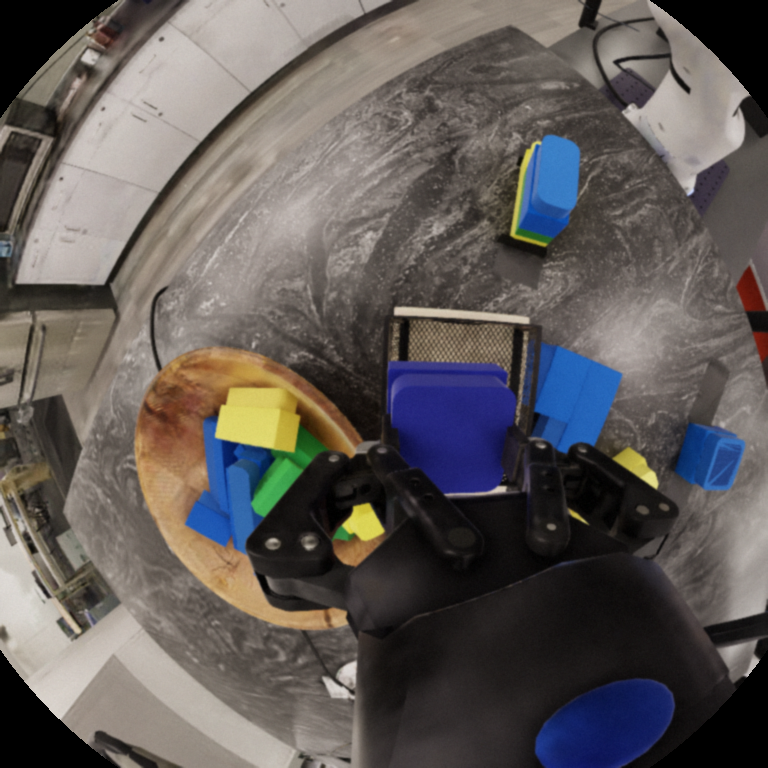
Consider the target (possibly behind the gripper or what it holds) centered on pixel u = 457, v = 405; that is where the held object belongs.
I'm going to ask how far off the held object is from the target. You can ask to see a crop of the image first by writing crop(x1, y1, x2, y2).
crop(210, 220, 550, 560)
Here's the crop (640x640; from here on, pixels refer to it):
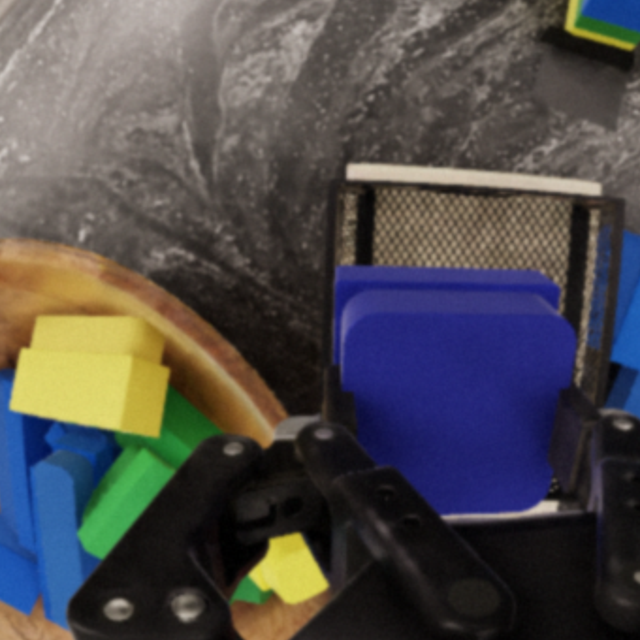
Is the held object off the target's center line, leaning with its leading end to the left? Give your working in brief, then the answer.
Leading end at (434, 365)
30 mm back along its center line: (450, 408)
If it were straight, that would be at (428, 392)
The difference has a component of 23.2 px to the right
At about 3.69 px/mm, that's 23.2 / 3.69 = 6.3 mm
Its back end leans asin(6.3 / 30) = 12° that way, so its leading end points to the left
Final answer: Yes
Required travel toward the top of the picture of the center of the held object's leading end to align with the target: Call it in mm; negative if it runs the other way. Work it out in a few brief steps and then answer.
Leading end at (434, 365), target at (466, 348)
Gap along the axis ≈ 13.8 mm
Pushed straight in, it lands at (436, 355)
Its miss has a component of 8.1 px toward the bottom of the picture
Scale that way ≈ 2.89 px/mm
Offset = 8.1 / 2.89 = 2.8 mm
Final answer: 2.8
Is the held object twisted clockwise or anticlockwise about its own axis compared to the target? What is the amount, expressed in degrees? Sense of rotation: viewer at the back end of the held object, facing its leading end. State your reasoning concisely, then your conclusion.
Across its leading end, its midline runs from (333, 364) to (529, 365)
Matched to the target, that would run from (333, 363) to (529, 366)
So it's rolled about 1° anticlockwise
Final answer: 1 degree anticlockwise
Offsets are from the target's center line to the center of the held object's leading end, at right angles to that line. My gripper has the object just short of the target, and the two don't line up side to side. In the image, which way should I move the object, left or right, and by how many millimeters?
Right, 10.3 mm
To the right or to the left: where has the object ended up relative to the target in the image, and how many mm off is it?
To the left, 10.3 mm
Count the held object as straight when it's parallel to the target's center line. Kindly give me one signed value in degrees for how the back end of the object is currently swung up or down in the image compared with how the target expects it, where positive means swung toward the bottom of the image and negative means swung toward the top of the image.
+9°
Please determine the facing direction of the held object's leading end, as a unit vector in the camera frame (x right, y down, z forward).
[0.01, -0.31, 0.95]
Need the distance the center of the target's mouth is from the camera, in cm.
20.5 cm
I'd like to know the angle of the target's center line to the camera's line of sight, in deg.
13
